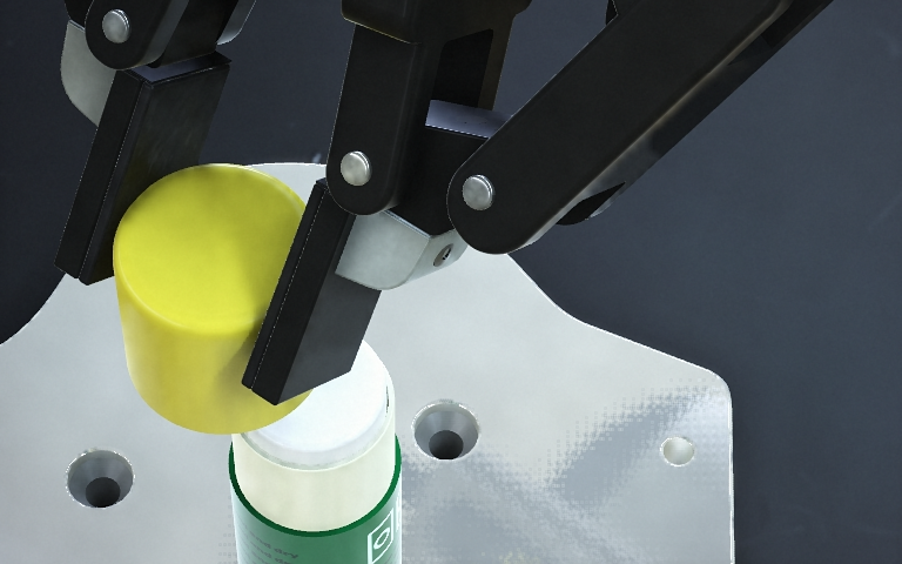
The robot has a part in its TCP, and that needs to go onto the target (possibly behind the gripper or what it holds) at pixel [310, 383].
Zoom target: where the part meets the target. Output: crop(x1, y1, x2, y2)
crop(30, 114, 480, 564)
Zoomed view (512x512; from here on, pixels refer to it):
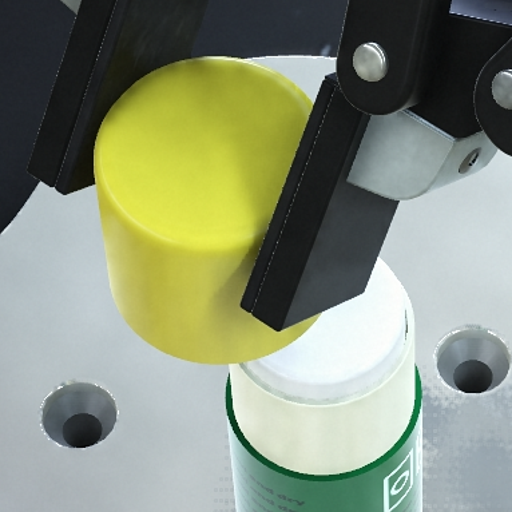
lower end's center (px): (223, 267)
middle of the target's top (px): (319, 306)
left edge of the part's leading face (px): (109, 276)
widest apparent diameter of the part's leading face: 228 px
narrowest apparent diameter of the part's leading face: 191 px
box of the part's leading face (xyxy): [108, 172, 336, 365]
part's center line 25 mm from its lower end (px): (212, 165)
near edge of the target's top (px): (325, 381)
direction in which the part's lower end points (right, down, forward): [-0.01, 0.55, 0.83]
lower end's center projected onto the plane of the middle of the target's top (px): (230, 339)
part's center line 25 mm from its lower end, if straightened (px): (213, 167)
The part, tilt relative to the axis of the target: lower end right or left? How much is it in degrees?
0°
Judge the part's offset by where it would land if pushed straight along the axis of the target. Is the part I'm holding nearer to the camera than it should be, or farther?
It's nearer than it should be.
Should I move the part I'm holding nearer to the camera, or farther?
I should move it farther.
